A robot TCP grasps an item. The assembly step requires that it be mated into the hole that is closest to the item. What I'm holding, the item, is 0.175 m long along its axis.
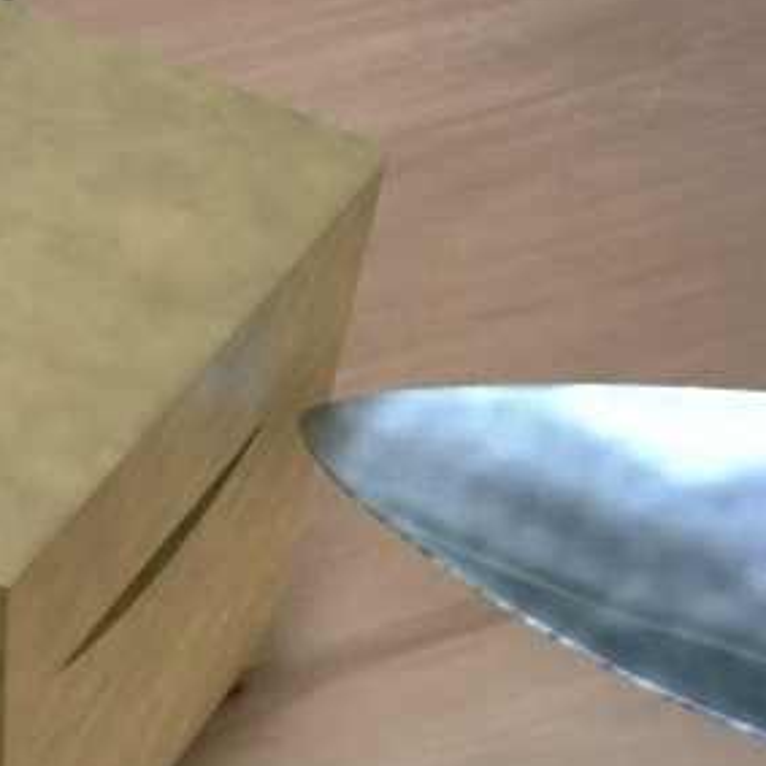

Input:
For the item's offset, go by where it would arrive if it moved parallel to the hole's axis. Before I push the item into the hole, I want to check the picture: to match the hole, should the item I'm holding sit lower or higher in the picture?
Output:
lower
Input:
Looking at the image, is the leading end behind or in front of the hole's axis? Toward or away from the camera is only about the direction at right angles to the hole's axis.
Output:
Behind
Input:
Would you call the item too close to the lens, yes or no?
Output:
No
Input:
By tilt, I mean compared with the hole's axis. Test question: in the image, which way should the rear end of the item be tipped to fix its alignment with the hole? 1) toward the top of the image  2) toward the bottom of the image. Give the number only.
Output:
2
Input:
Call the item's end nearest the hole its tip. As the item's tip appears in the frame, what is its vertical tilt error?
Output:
Tip tilted down
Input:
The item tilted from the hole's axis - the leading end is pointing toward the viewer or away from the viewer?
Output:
Away
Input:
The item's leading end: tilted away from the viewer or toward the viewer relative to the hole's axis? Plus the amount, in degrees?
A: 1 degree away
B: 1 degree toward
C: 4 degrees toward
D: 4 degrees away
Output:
D
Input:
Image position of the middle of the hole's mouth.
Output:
(164, 554)
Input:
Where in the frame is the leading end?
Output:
(299, 416)
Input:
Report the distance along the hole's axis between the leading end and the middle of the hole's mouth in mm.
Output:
3.2 mm
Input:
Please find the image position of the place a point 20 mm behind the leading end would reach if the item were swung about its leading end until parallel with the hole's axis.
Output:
(475, 498)
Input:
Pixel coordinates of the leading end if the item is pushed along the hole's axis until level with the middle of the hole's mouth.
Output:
(273, 403)
